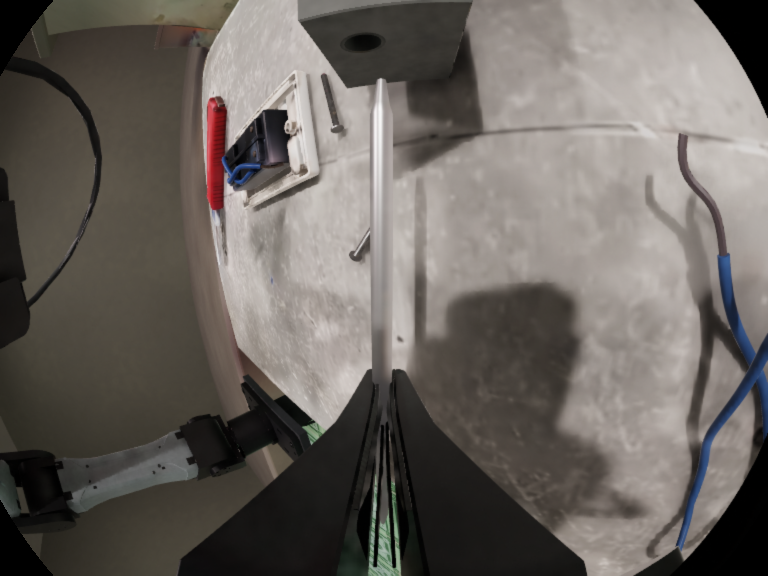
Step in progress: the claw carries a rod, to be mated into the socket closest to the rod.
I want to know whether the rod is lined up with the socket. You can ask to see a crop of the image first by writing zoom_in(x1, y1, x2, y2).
zoom_in(250, 0, 420, 170)
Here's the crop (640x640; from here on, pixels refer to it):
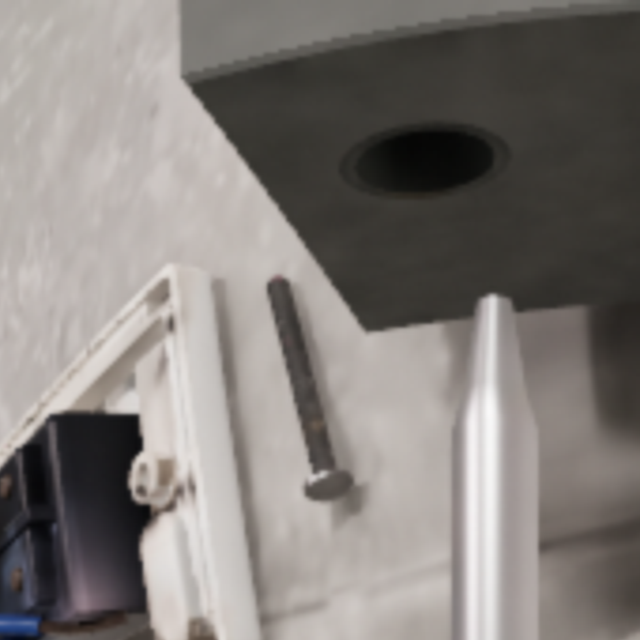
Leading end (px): (494, 302)
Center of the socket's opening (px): (425, 163)
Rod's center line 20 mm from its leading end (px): (494, 570)
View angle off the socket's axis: 60°
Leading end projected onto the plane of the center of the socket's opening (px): (478, 159)
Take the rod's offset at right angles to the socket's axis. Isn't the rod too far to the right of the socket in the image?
Yes
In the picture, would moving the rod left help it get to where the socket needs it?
Yes
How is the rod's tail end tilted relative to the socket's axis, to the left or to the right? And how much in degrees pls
Left, 5°
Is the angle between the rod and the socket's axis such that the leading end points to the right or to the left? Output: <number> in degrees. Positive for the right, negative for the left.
5
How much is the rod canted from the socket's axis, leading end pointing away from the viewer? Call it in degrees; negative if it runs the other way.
2
